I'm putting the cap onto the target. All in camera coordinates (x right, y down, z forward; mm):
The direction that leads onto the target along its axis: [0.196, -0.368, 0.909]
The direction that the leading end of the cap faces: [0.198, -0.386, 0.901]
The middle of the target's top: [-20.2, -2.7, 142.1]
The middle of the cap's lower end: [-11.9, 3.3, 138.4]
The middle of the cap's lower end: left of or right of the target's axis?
Right
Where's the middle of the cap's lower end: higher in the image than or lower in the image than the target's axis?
Lower
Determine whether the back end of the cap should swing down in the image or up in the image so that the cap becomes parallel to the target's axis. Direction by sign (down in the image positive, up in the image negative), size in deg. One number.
-1.1
